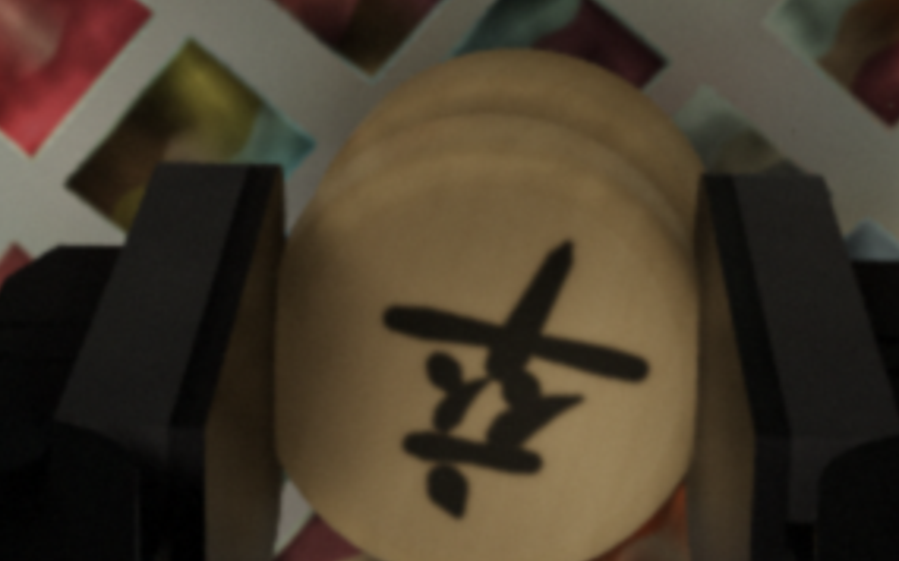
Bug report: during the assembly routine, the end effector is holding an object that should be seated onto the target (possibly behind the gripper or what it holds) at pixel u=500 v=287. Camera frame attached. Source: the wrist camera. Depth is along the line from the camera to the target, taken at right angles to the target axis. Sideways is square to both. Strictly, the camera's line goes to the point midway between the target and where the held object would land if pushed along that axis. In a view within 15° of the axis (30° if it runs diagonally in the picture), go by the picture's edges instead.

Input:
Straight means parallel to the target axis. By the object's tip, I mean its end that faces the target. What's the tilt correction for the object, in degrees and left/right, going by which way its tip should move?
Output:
8° right
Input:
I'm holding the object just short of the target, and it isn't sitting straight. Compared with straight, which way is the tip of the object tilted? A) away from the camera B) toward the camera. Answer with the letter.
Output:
A
